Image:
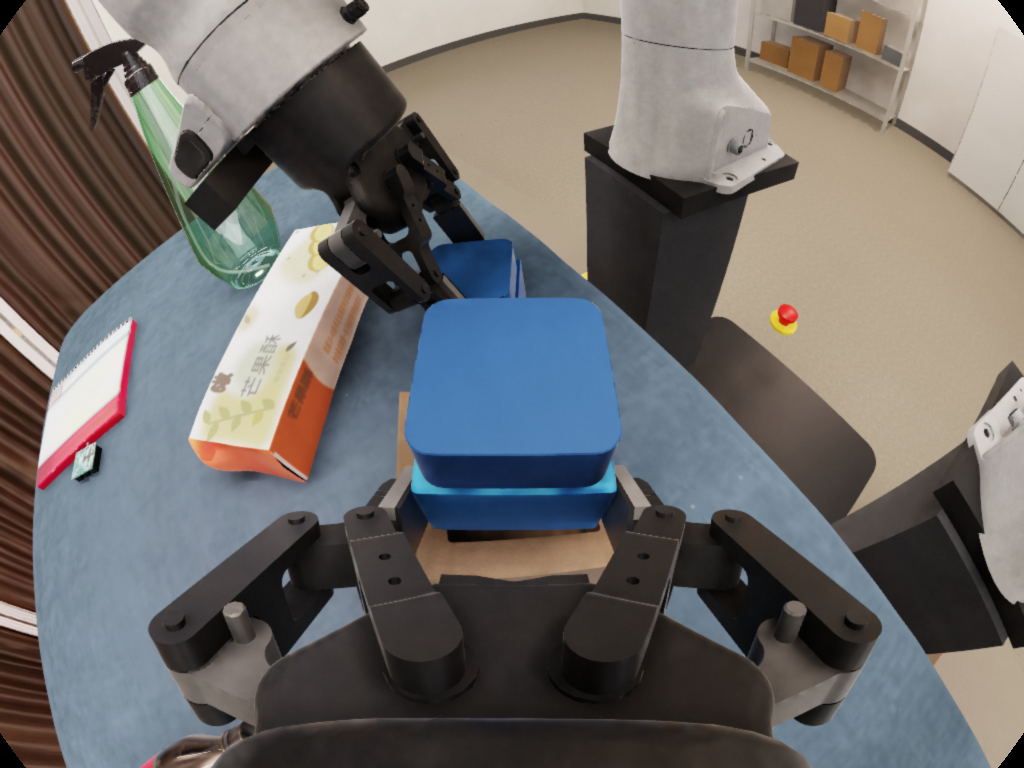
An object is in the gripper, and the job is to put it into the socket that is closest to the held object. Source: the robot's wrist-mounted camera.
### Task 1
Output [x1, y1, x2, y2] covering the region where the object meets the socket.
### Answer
[270, 240, 700, 670]
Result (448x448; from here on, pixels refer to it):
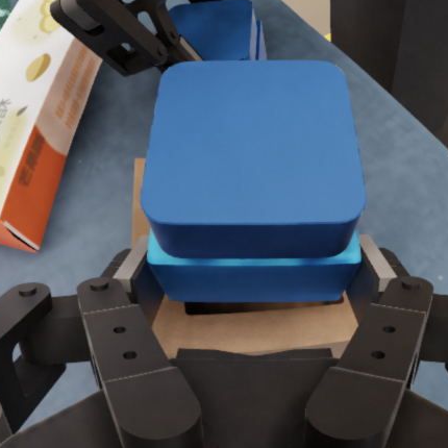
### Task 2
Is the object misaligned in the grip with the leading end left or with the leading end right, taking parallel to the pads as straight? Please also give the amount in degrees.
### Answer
0°
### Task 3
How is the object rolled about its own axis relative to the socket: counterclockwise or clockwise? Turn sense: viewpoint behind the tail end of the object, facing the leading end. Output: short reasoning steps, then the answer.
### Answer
Across its leading end, its midline runs from [174, 224] to [334, 223]
Matched to the socket, that would run from [174, 234] to [332, 214]
So it's rolled about 8° clockwise
So: clockwise
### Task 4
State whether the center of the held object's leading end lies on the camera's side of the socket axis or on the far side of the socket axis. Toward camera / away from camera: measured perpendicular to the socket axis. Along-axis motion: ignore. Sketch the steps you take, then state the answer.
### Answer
Leading end at [254, 225], socket at [256, 242]
Gap along the axis ≈ 20.2 mm
Pushed straight in, it lands at [247, 252]
Its miss has a component of 11.8 px towards the camera
Scale that way ≈ 1.91 px/mm
Offset = 11.8 / 1.91 = 6.2 mm
So: camera's side
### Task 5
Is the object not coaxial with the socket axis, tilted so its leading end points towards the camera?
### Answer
no
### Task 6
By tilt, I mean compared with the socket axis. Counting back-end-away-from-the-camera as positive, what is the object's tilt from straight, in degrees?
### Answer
-11 degrees
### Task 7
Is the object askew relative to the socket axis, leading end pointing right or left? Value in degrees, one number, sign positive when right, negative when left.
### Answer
7
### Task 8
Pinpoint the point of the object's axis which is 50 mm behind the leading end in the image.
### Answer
[253, 149]
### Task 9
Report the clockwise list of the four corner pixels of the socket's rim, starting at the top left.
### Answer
[178, 185], [311, 184], [345, 303], [185, 315]
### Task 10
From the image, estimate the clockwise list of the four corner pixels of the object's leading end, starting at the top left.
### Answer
[181, 159], [327, 158], [341, 300], [168, 301]
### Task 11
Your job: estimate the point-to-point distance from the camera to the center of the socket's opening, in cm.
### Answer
19.6 cm
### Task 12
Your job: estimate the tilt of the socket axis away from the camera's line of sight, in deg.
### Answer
35°
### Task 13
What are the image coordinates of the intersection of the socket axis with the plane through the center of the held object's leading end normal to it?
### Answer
[264, 215]
